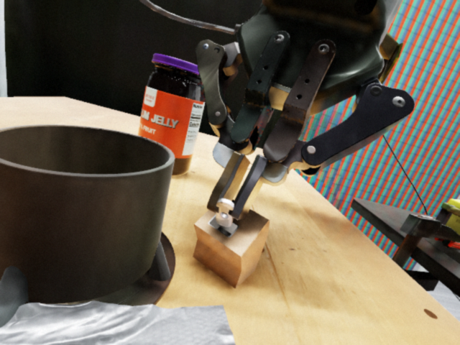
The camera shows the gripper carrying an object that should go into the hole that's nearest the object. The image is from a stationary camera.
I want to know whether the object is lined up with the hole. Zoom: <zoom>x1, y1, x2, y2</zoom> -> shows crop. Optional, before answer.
<zoom>170, 160, 270, 260</zoom>
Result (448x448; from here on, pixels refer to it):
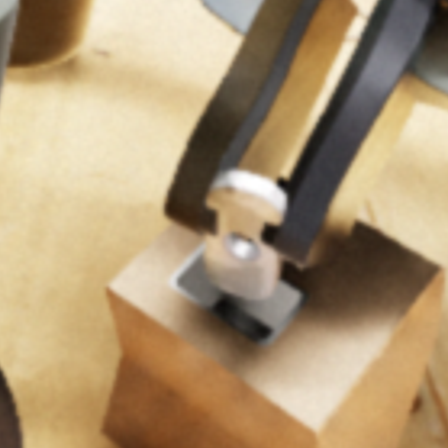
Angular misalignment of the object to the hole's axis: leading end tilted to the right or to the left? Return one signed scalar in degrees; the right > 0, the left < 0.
-6
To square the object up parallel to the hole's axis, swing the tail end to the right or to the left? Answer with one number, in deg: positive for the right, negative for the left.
-6
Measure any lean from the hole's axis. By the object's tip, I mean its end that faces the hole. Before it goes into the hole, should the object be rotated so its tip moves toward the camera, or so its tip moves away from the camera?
It should be rotated so its tip moves toward the camera.
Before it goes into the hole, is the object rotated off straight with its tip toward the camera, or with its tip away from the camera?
It's rotated with its tip away from the camera.
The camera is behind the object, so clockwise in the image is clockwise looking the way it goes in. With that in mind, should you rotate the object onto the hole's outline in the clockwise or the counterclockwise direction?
Rotate it in the clockwise direction.
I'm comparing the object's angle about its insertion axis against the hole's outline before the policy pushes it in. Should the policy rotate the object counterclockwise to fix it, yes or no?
No.
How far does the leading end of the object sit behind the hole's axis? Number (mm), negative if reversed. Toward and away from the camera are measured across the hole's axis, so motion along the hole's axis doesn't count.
-0.2
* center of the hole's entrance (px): (237, 288)
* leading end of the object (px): (240, 287)
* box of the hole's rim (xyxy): [172, 239, 304, 343]
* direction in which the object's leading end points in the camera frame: [-0.06, 0.69, 0.72]
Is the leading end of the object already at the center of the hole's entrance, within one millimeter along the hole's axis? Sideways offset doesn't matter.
yes
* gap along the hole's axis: 0.5 mm
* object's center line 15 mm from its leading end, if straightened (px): (233, 219)
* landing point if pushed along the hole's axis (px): (241, 289)
